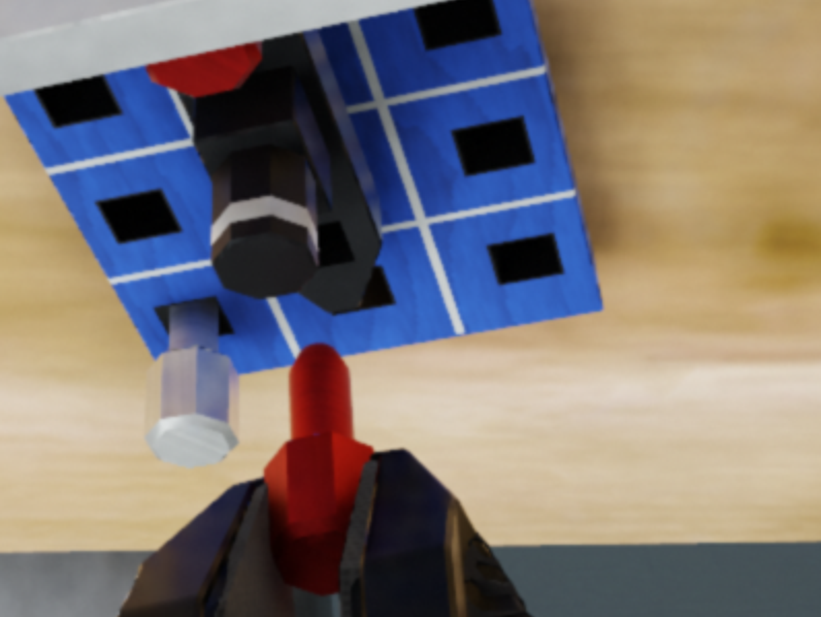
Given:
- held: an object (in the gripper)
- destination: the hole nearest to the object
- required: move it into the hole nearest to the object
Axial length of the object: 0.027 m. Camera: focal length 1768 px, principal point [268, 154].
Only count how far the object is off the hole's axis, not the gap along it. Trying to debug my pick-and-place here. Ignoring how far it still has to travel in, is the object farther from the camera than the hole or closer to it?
Closer
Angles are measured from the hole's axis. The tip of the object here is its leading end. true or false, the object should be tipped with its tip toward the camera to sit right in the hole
true
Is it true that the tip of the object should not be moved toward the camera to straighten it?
No
